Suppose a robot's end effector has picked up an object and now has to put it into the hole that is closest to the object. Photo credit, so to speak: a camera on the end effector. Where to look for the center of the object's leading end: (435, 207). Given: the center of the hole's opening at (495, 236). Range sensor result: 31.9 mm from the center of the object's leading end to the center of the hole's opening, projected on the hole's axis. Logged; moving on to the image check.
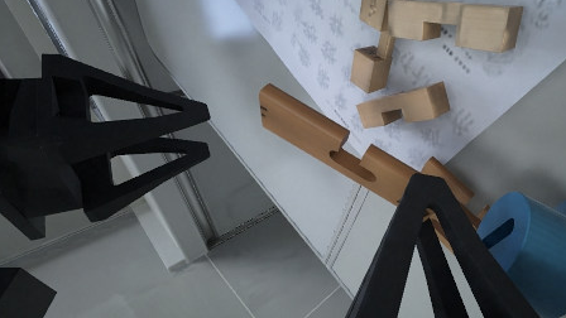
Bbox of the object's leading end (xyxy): [423, 190, 450, 222]
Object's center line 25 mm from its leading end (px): (390, 179)
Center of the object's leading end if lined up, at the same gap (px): (435, 206)
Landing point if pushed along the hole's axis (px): (495, 237)

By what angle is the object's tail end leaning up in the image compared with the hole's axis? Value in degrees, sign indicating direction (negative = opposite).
+4

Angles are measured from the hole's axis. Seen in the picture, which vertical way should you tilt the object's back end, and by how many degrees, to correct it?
Down, 4°

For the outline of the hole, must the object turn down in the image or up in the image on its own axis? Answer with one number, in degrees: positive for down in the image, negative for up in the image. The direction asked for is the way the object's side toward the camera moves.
-8

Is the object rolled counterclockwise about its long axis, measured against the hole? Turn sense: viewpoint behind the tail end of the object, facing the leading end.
No
